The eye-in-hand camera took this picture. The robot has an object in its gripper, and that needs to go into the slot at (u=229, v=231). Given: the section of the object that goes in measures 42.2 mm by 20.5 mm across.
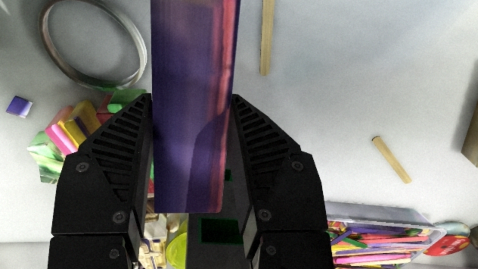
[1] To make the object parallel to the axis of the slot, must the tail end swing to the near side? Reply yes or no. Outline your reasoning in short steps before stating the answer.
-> If it were straight, the object would be seen about 40° from end-on
It's seen about 47° from end-on
Its tail end leans 47 - 40 = 7° to the far side, so its leading end points to the near side
So: yes

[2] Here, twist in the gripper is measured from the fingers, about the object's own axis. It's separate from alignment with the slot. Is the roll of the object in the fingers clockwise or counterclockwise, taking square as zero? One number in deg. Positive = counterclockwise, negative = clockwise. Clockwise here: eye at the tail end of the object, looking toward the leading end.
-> 3

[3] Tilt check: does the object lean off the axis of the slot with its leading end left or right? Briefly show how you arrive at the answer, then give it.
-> Leading end at (187, 204)
50 mm back along its center line: (189, 137)
If it were straight, that would be at (191, 143)
The difference has a component of 3.7 px left
At about 1.82 px/mm, that's 3.7 / 1.82 = 2.0 mm
Its tail end leans asin(2.0 / 50) = 2° that way, so its leading end points right
So: right

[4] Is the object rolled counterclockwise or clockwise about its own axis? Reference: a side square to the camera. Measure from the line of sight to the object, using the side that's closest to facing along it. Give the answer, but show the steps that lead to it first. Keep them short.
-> Across its leading end, its midline runs from (155, 205) to (218, 203)
Square to the camera, that would run from (155, 203) to (218, 205)
So it's rolled about 5° counterclockwise
So: counterclockwise

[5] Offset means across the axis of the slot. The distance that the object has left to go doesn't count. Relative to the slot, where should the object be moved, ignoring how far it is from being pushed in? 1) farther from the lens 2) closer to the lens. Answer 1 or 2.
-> 1

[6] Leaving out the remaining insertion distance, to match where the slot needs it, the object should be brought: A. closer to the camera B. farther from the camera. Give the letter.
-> B

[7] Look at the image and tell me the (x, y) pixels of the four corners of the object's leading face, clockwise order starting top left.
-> (155, 195), (216, 194), (220, 214), (154, 215)

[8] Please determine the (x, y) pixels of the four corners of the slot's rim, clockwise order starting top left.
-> (201, 218), (255, 221), (259, 244), (201, 242)

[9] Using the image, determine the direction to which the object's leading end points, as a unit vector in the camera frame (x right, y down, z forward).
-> [-0.06, 0.83, 0.55]

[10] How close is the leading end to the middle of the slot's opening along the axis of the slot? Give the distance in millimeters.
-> 36.2 mm

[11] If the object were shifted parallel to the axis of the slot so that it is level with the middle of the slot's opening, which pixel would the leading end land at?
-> (185, 236)
